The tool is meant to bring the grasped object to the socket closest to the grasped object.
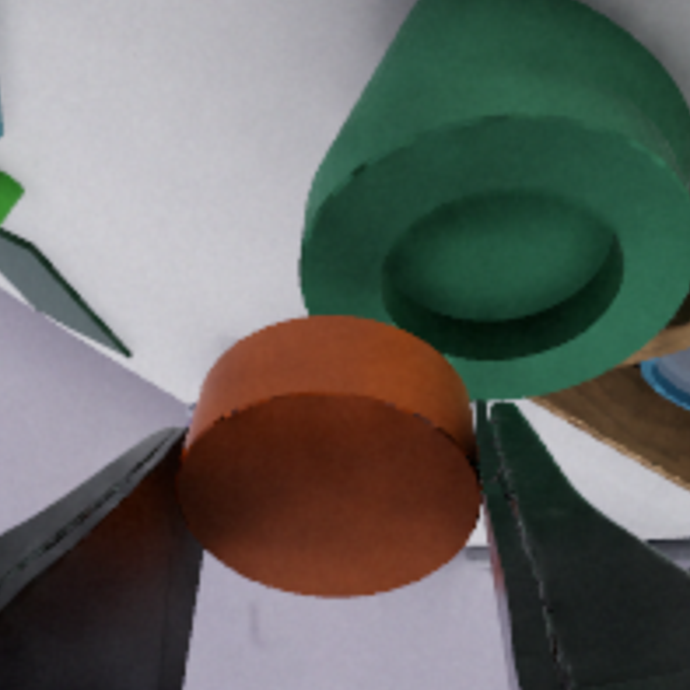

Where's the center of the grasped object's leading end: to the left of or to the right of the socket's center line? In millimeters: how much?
24 mm left
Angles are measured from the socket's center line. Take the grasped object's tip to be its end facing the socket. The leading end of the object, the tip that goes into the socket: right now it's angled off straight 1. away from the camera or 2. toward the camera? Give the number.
1
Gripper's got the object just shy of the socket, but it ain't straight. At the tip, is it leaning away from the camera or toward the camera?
Away
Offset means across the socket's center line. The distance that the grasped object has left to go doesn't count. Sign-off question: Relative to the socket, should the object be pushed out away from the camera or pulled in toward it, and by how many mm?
Out away from the camera, 3 mm
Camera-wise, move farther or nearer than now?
Farther
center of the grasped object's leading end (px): (334, 426)
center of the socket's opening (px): (503, 283)
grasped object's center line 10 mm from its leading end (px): (330, 479)
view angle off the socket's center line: 47°
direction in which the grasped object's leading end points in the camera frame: [0.07, -0.37, 0.93]
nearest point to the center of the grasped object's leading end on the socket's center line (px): (519, 431)
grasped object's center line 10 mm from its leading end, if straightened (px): (329, 491)
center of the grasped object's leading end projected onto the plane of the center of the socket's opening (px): (343, 277)
